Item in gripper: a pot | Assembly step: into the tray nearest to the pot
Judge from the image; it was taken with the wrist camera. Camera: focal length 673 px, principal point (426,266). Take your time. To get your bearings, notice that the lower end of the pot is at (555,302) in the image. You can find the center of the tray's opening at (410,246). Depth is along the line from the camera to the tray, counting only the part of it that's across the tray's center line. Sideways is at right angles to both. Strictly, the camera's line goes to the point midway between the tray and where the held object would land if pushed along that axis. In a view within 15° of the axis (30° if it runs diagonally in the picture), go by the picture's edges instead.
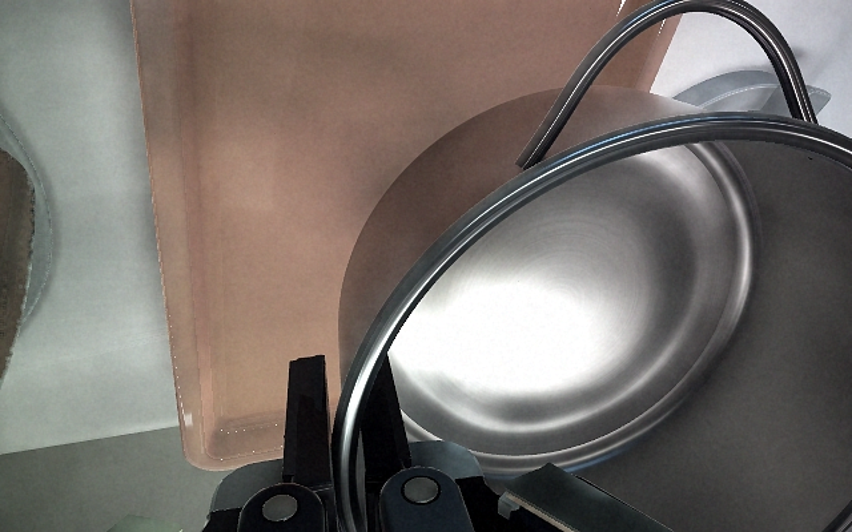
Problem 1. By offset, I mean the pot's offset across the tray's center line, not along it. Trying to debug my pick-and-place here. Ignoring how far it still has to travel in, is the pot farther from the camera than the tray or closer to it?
Closer
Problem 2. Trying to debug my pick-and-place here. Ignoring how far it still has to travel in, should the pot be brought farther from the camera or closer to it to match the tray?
Farther
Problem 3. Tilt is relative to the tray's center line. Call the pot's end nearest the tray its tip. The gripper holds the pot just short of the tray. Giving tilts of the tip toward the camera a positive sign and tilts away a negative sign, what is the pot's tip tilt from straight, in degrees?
-23°
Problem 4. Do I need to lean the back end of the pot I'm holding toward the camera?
No.
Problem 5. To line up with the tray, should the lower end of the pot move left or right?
Left
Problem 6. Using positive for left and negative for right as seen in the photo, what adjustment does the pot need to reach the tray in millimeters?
+26.0 mm
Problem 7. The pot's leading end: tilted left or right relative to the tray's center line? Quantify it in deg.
Right, 2 deg
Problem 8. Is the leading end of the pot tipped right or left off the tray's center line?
Right
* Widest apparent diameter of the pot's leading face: 423 px
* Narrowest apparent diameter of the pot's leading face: 346 px
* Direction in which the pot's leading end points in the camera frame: [-0.19, -0.42, 0.89]
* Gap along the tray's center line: 52.9 mm
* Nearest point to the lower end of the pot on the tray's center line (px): (484,371)
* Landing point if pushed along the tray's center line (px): (466,183)
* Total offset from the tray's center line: 28.0 mm
